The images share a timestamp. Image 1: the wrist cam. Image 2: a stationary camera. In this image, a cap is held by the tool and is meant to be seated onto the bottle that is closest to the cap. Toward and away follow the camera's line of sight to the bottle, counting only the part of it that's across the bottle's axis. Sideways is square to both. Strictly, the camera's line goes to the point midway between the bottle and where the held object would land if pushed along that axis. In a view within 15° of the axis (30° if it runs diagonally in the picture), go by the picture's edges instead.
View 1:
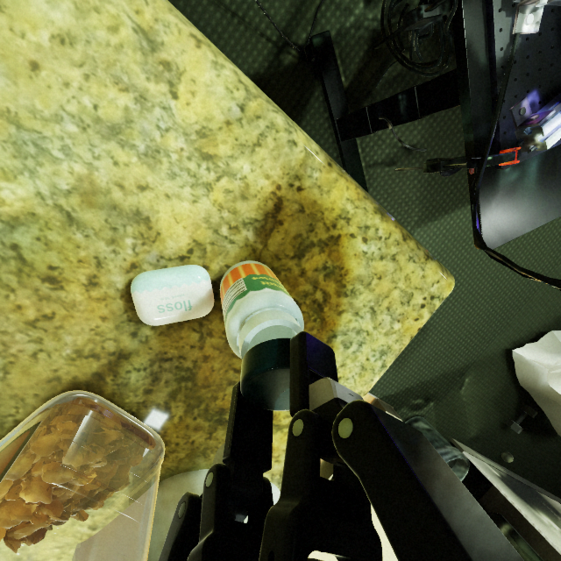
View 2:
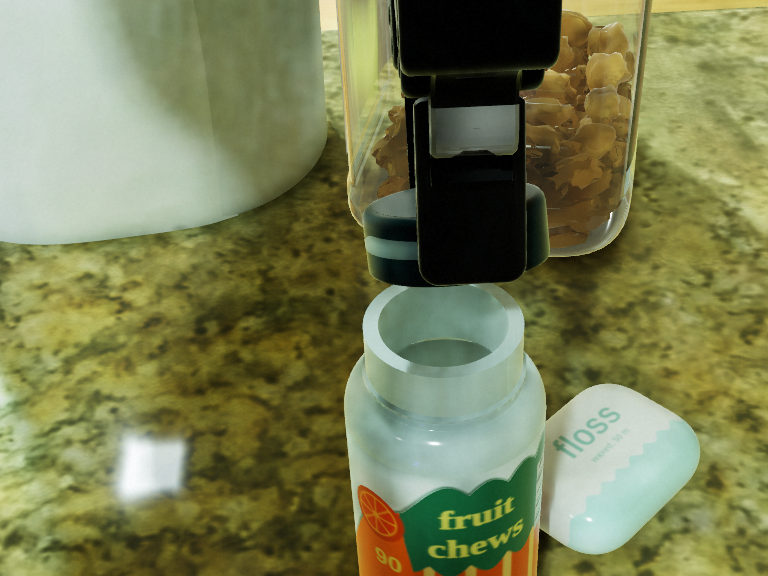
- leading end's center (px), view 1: x=282, y=363
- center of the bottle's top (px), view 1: x=274, y=350
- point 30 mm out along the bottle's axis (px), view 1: x=289, y=383
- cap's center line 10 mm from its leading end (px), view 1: x=283, y=382
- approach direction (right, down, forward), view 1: [-0.25, -0.31, 0.92]
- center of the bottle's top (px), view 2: x=443, y=321
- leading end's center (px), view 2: x=459, y=261
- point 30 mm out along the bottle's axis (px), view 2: x=441, y=219
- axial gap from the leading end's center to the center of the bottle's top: 20.5 mm
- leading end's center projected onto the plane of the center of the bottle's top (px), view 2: x=459, y=330
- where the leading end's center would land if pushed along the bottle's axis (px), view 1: x=273, y=342
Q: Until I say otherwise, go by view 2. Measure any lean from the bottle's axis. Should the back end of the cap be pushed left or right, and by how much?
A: Right, 6°
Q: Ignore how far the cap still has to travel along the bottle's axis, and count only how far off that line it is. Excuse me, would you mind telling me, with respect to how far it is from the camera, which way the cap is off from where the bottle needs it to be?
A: Too near the camera
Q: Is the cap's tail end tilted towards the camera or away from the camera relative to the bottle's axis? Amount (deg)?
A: away, 23°
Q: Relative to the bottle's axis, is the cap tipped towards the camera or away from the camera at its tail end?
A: away
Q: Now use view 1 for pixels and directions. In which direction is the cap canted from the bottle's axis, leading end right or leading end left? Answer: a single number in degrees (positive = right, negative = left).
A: 17
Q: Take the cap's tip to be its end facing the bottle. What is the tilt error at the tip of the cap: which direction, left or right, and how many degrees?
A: Right, 17°
